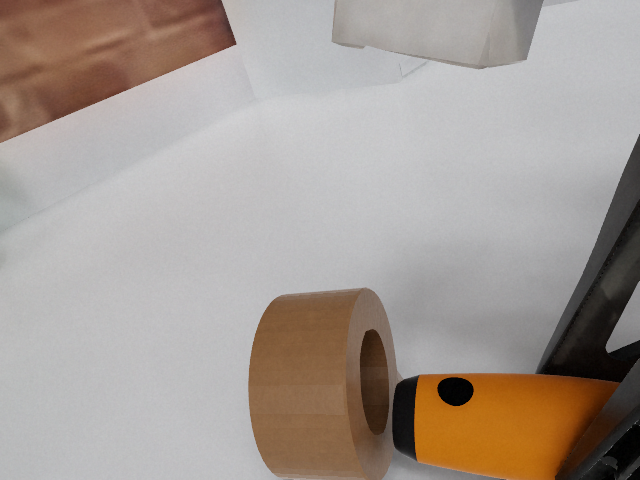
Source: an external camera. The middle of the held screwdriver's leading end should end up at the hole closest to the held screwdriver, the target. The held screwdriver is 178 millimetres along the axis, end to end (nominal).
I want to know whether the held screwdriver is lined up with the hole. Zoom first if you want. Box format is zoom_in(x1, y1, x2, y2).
zoom_in(270, 110, 640, 480)
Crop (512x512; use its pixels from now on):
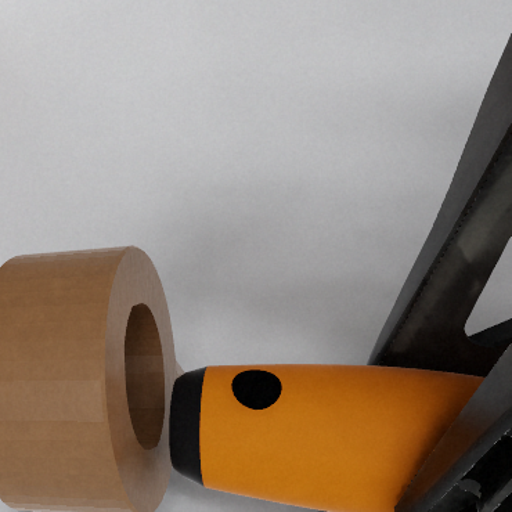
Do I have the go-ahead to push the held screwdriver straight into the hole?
No. Swing the held screwdriver's rear end 4.4 deg toward the top of the picture and 4.2 deg toward the viewer, pivoting on its leading end. Move the held screwdriver 0.90 cm toward the top of the picture and 0.53 cm toward the viewer. Then push it straight in.
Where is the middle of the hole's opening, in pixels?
(146, 374)
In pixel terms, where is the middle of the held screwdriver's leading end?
(175, 422)
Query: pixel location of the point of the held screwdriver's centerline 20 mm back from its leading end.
(281, 431)
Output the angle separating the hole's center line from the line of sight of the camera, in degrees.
74.1
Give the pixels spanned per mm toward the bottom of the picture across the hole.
5.3
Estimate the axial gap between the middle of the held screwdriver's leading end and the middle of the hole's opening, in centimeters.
0.40
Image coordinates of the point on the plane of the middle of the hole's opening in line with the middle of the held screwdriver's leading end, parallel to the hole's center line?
(155, 422)
